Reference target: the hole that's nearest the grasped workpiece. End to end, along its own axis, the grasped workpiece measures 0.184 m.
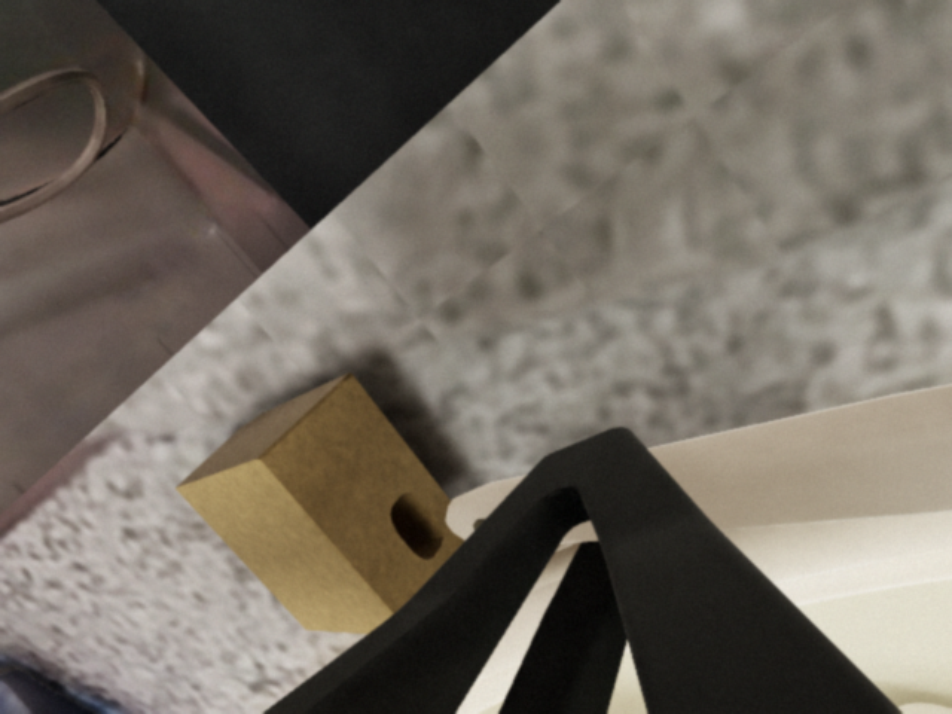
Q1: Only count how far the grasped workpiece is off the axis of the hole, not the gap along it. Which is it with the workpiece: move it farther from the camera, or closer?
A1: Move it farther from the camera, 4.9 mm.

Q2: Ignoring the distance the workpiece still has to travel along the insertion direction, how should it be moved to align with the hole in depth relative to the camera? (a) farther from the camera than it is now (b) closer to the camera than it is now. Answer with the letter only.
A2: a

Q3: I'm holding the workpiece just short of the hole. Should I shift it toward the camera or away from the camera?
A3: I should shift it away from the camera.
